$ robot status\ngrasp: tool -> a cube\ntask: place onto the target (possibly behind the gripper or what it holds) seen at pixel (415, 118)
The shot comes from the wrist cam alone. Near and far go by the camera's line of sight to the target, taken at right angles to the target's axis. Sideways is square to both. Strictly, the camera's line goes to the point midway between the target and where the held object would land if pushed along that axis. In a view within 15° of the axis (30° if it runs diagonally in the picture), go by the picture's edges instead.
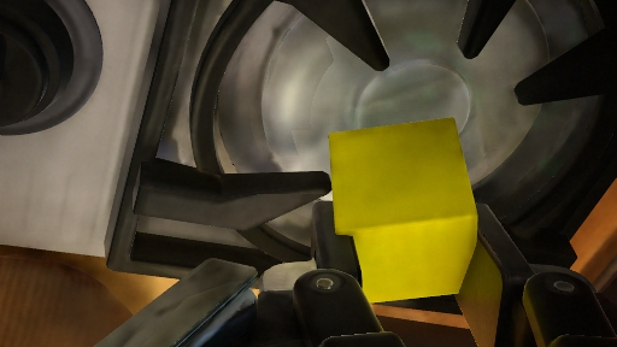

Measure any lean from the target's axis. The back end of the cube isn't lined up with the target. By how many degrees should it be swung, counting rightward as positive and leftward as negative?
+10°
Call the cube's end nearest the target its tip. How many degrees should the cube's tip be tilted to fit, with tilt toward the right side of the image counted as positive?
-10°
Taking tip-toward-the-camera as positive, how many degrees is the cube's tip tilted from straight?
6 degrees
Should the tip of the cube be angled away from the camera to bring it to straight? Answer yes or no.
yes
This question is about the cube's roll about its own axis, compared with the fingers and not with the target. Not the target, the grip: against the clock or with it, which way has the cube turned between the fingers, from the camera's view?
against
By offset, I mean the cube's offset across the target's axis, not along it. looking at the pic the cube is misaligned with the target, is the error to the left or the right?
to the left
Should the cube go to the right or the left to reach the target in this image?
The right
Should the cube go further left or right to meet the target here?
right
